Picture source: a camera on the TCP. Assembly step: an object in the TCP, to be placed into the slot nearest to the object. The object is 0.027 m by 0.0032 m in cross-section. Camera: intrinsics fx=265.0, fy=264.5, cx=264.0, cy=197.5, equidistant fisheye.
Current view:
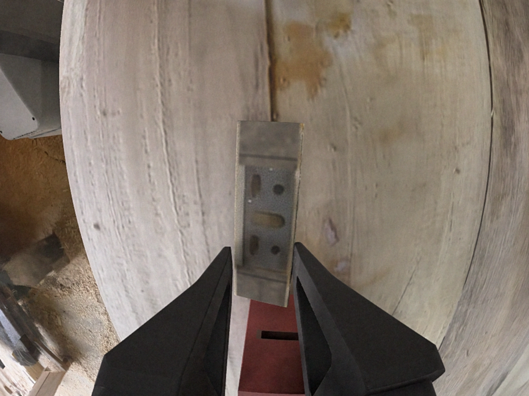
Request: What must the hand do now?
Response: Roll the object 16.3° anticlockwise, as seen from its rear end. Move the object 17.1 mm to the right and 7.1 mm nearer to the camera. Then guide it straight in.
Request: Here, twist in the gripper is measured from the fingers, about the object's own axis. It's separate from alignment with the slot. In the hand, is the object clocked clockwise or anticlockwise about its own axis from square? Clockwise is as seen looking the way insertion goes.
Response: Clockwise
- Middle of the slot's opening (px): (291, 336)
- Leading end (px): (260, 299)
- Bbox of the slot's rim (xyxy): [260, 330, 321, 340]
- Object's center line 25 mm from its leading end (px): (263, 254)
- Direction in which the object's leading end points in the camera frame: [-0.05, 0.97, 0.26]
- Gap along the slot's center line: 15.6 mm
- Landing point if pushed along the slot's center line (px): (258, 322)
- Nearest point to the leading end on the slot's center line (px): (295, 313)
